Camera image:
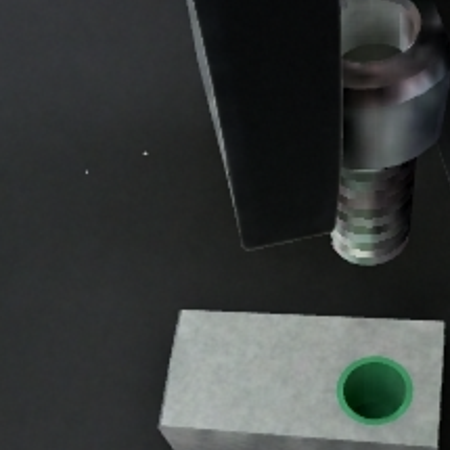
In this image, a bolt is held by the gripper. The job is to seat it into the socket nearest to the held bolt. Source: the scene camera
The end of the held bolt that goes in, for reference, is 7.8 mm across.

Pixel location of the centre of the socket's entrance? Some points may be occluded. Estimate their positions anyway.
(374, 390)
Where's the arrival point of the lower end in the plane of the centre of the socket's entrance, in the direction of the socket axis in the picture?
(367, 365)
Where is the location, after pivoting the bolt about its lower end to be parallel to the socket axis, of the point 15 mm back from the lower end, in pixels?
(371, 122)
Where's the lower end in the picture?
(369, 231)
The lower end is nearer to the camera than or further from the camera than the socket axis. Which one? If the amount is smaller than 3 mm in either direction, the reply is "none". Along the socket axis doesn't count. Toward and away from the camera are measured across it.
further
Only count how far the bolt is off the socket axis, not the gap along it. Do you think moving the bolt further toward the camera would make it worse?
No
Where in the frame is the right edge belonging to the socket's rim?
(406, 390)
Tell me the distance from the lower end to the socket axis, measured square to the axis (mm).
3.9
